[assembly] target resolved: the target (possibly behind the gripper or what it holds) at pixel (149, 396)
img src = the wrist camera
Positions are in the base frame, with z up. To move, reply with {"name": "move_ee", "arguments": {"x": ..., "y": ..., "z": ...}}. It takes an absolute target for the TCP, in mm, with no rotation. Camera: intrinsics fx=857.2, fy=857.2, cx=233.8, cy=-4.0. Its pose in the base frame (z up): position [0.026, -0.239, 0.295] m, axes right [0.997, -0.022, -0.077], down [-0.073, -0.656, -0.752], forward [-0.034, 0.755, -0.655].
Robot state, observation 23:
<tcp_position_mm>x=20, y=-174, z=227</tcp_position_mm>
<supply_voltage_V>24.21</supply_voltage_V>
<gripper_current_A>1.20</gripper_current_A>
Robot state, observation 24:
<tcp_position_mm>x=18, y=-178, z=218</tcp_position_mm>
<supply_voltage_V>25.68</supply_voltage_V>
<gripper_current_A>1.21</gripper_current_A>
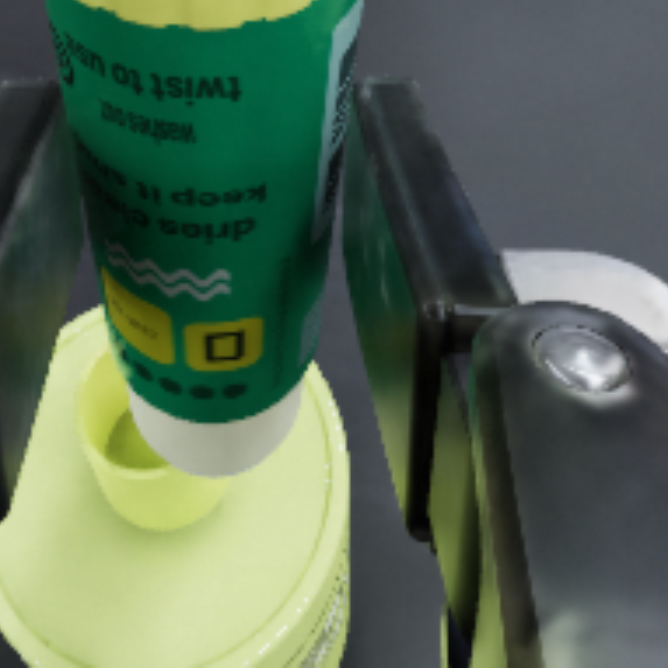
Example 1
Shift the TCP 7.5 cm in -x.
{"name": "move_ee", "arguments": {"x": -57, "y": -178, "z": 218}}

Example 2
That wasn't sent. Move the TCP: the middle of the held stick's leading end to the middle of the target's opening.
{"name": "move_ee", "arguments": {"x": 2, "y": -163, "z": 186}}

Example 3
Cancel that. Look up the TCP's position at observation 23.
x=20, y=-174, z=227
